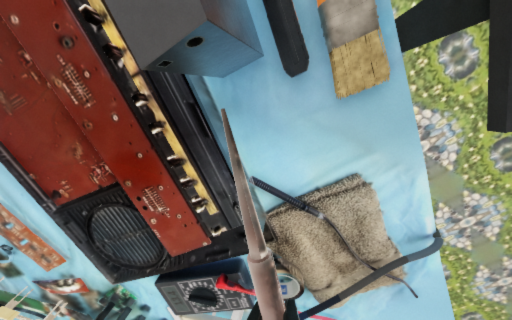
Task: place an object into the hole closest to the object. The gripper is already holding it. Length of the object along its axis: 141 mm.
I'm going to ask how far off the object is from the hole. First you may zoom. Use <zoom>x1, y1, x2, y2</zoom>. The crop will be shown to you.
<zoom>120, 20, 300, 200</zoom>
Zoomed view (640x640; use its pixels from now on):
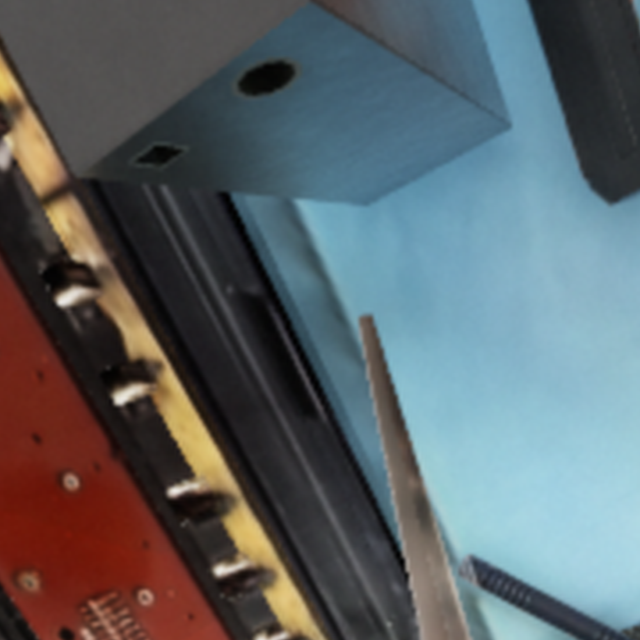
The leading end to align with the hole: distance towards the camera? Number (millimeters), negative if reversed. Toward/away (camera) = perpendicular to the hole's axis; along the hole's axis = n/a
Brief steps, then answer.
Leading end at [364, 316], hole at [267, 79]
Gap along the axis ≈ 28.2 mm
Pushed straight in, it lands at [261, 72]
Its miss has a component of 8.1 px closer to the camera
Scale that way ≈ 4.4 px/mm
Offset = 8.1 / 4.4 = 1.8 mm
=> -1.8
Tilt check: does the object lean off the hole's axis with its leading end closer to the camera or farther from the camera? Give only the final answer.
farther
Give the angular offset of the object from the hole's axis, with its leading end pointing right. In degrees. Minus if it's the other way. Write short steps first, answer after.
Leading end at [364, 316]
30 mm back along its center line: [422, 545]
If it were straight, that would be at [453, 525]
The difference has a component of 34.7 px left
At about 7.41 px/mm, that's 34.7 / 7.41 = 4.7 mm
Its rear end leans asin(4.7 / 30) = 9° that way, so its leading end points right
=> +9
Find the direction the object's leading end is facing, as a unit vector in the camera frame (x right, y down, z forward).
[-0.23, -0.97, -0.08]
